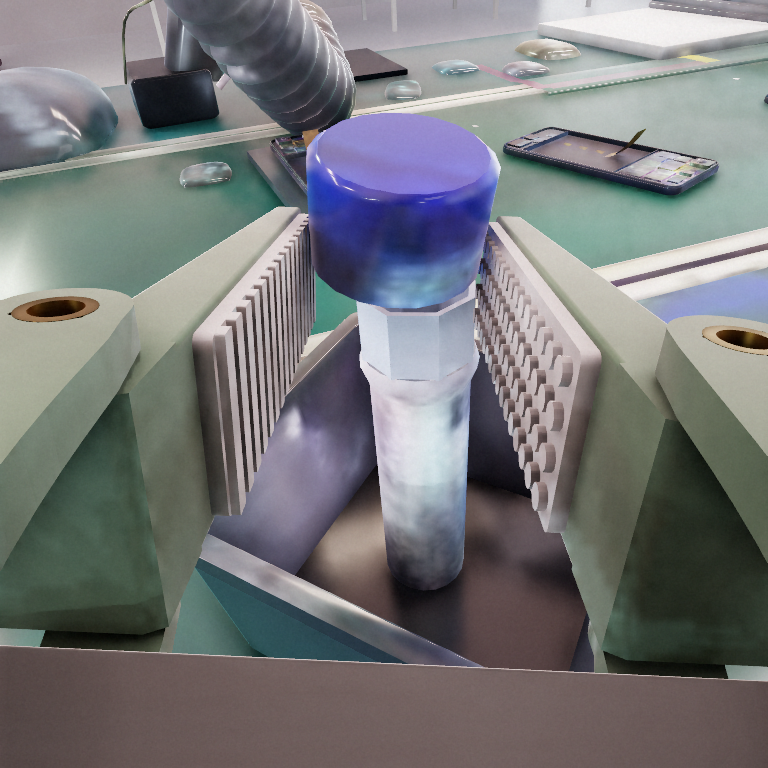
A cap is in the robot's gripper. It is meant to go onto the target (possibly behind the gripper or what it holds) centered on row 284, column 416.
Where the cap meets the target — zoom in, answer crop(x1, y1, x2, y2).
crop(180, 20, 580, 420)
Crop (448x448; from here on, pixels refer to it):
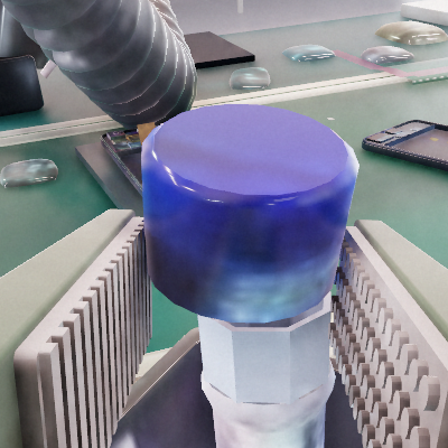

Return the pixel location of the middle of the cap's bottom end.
(241,261)

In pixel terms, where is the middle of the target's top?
(265,296)

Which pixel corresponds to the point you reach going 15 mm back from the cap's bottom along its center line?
(247,184)

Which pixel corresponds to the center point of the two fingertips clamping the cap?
(241,283)

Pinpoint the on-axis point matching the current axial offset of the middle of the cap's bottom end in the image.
(263,233)

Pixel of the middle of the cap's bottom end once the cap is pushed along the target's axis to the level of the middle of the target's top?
(244,327)

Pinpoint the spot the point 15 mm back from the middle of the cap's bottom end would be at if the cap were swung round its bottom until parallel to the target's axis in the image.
(236,178)

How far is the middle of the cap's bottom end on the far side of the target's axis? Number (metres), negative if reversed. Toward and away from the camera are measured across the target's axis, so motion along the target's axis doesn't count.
-0.012

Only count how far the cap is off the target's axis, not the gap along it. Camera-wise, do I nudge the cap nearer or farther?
farther

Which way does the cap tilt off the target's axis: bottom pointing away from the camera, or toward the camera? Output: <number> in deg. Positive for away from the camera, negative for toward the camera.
8

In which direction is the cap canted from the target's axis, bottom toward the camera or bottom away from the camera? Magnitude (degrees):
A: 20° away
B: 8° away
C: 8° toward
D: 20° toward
B

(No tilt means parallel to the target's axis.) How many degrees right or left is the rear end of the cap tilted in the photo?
7° right.

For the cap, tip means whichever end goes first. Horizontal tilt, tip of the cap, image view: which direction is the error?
Left

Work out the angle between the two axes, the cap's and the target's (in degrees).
11
